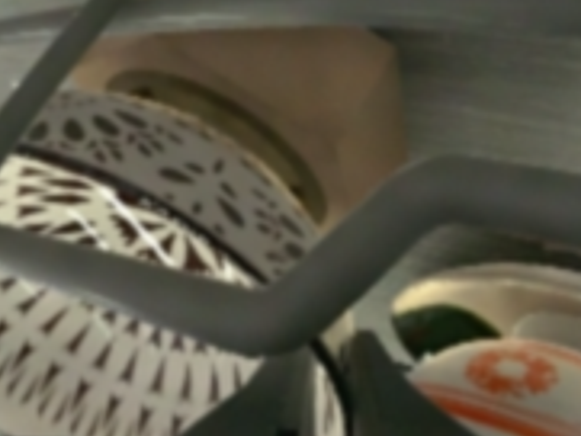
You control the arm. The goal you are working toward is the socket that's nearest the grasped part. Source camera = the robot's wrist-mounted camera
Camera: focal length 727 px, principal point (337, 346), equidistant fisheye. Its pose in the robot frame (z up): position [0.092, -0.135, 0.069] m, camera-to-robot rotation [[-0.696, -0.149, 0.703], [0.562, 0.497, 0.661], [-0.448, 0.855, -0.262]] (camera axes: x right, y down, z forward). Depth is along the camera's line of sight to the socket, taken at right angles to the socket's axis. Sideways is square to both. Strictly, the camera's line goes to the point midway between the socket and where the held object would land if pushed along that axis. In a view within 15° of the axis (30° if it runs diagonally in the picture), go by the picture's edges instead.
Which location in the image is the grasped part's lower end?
(189, 187)

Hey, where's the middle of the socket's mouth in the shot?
(211, 158)

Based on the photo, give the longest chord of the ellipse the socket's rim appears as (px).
211

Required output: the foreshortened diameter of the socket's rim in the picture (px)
84

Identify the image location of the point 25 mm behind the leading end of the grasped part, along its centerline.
(147, 254)

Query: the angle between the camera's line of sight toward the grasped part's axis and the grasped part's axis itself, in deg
47

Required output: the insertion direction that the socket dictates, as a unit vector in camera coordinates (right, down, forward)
[0.45, -0.85, 0.26]

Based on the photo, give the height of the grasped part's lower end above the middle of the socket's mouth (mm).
10.0

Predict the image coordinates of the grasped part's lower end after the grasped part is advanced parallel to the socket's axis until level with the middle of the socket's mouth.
(209, 156)

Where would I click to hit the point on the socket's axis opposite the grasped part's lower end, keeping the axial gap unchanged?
(191, 188)

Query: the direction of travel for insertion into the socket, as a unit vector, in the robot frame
[0.00, 0.00, -1.00]

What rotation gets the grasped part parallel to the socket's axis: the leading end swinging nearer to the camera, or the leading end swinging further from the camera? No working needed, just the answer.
nearer

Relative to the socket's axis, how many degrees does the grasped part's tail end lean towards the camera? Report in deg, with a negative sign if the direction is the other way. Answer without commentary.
23

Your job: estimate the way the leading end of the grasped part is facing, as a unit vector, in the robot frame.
[0.36, 0.17, -0.92]

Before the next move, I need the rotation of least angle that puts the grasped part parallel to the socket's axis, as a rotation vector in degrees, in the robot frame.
[-10, 21, 0]

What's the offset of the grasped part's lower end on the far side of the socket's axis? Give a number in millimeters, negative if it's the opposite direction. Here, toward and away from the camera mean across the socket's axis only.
-0.4
